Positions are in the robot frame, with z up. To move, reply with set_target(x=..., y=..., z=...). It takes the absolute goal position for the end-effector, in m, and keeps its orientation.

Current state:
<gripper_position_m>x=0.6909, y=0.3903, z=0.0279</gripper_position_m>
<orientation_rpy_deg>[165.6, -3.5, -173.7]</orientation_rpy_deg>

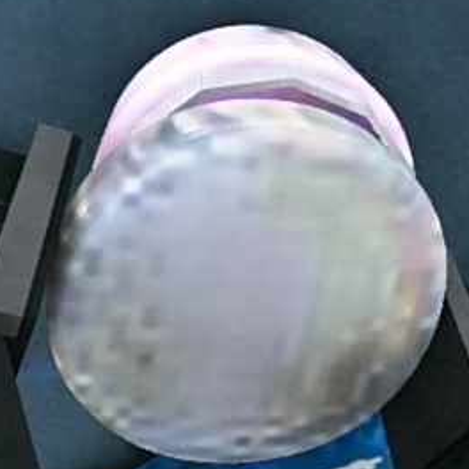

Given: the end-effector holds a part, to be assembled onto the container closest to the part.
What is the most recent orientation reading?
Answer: [165.6, -3.5, -173.7]
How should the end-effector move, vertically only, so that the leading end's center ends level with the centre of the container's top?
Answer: set_target(x=0.6909, y=0.3903, z=0.0185)
